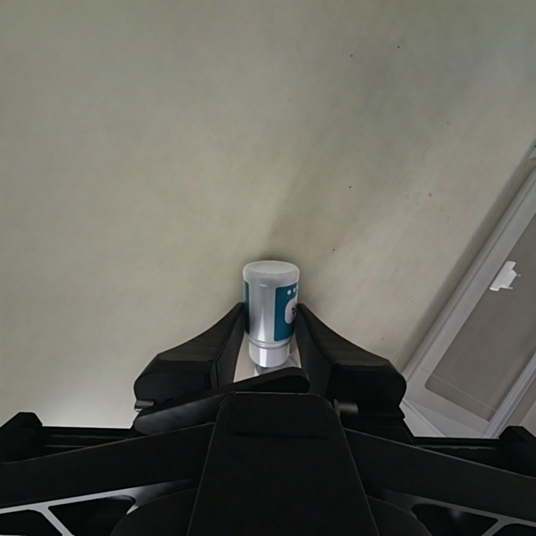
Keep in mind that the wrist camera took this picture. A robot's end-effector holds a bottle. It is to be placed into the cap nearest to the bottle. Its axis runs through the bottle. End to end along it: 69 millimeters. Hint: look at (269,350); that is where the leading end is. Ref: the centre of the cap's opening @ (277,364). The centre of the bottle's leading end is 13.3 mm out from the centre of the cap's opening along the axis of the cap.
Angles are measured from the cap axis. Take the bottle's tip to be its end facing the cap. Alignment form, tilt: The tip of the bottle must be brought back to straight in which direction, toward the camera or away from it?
The tip must be brought back 7° toward the camera.
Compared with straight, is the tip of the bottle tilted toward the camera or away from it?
The tip is tilted 7° away from the camera.
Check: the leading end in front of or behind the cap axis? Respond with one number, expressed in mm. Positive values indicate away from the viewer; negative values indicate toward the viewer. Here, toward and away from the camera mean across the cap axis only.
-1.8
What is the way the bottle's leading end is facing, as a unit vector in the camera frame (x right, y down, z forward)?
[-0.02, 0.96, 0.27]
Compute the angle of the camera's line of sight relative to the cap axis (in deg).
50
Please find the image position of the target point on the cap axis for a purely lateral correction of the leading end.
(277,349)
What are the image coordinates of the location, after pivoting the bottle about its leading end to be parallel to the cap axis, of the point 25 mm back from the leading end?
(269,320)
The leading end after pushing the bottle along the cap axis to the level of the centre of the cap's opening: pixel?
(268,365)
